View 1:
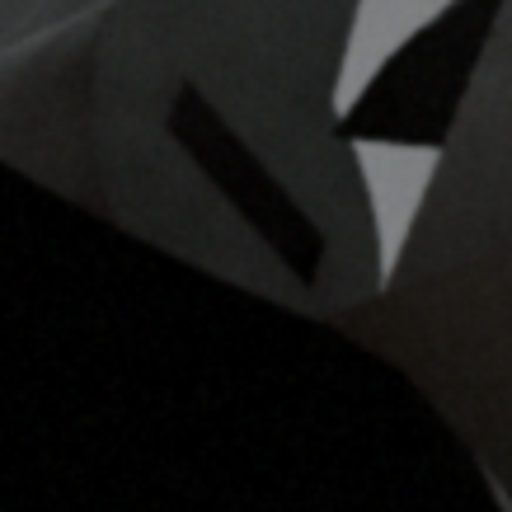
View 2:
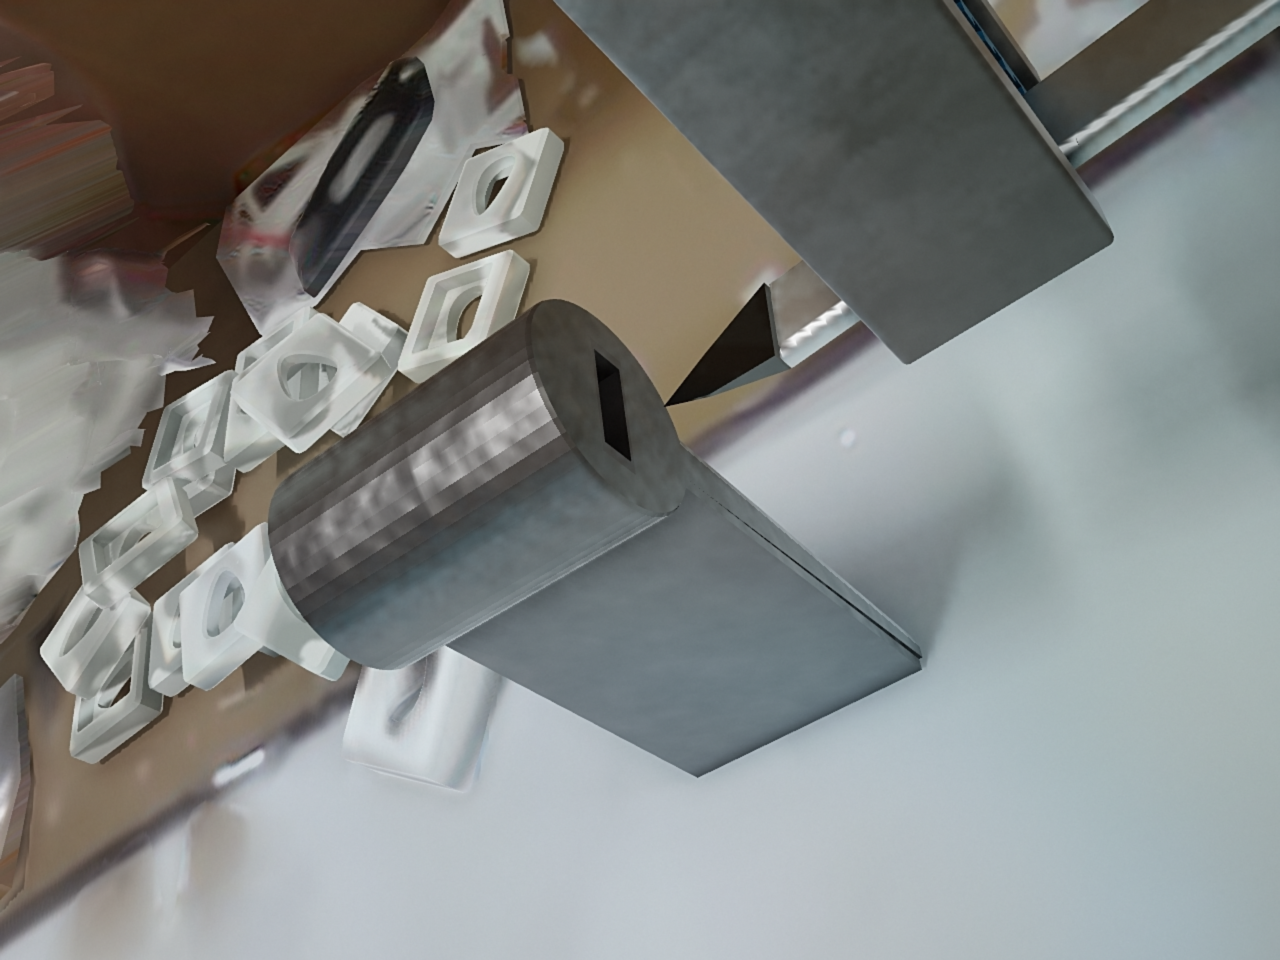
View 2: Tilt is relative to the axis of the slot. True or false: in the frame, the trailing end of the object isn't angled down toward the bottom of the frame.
True
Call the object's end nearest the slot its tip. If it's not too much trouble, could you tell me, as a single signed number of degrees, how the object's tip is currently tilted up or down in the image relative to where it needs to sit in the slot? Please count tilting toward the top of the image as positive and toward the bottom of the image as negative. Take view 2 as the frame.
-4°
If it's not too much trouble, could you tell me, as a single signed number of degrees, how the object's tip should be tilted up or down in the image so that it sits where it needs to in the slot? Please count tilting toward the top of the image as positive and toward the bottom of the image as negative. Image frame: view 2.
+4°
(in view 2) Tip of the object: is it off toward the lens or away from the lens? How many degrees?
Away from the lens, 4°
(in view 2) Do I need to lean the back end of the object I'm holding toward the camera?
No.
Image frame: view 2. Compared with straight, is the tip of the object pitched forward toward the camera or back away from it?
The tip is pitched back away from the camera.
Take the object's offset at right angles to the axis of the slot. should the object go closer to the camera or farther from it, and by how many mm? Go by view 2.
closer to the camera, 1.4 mm
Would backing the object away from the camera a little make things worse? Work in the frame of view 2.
Yes
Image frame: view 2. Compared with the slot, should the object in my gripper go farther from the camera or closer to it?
It should go closer to the camera.
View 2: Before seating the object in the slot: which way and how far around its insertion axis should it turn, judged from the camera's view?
counterclockwise 6°
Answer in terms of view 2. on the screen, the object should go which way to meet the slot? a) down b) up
b
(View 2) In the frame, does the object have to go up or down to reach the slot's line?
It has to go up in the frame.
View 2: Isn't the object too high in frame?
No
